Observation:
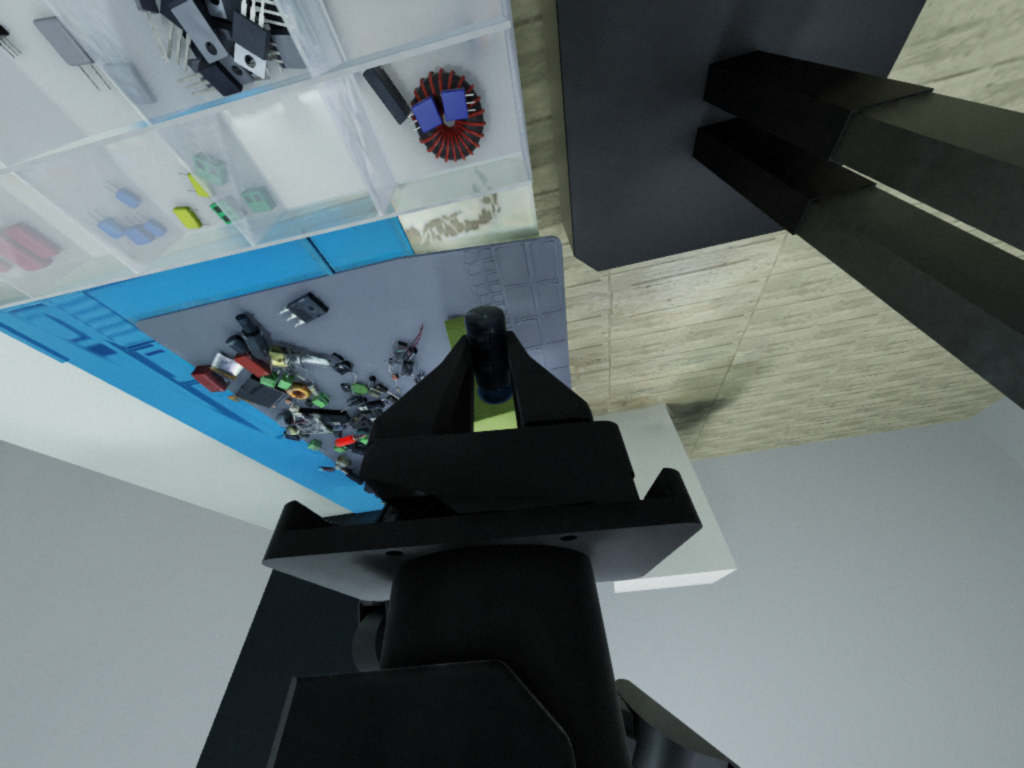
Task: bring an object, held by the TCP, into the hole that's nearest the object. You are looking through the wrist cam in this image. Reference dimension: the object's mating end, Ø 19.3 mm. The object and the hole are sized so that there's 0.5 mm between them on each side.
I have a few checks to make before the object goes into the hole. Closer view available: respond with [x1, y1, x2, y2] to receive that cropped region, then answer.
[410, 290, 580, 460]
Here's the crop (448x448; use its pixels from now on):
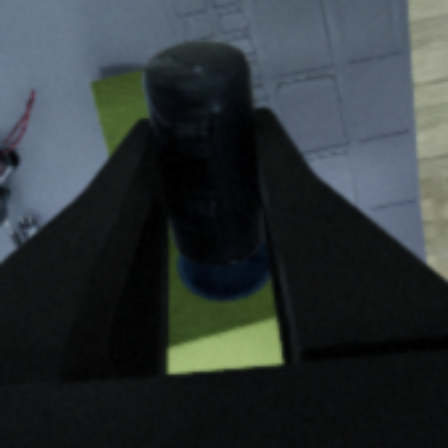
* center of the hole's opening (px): (226, 260)
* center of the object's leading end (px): (221, 240)
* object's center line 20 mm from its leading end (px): (208, 159)
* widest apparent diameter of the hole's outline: 88 px
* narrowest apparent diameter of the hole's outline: 69 px
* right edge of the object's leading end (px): (266, 233)
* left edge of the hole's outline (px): (182, 267)
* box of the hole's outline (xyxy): [183, 227, 270, 296]
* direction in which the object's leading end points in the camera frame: [0.08, 0.76, 0.64]
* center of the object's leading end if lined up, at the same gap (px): (217, 202)
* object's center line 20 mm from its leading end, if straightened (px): (210, 172)
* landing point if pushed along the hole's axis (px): (230, 298)
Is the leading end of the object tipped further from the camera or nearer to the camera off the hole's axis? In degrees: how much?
nearer, 11 degrees
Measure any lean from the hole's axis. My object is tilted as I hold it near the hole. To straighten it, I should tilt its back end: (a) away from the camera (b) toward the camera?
b
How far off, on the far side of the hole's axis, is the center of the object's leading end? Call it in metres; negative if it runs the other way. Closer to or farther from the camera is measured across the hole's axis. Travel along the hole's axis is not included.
-0.0107
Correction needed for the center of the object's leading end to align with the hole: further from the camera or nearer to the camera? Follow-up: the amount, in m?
further, 0.0107 m
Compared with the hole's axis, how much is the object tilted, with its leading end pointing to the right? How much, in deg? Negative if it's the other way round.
0
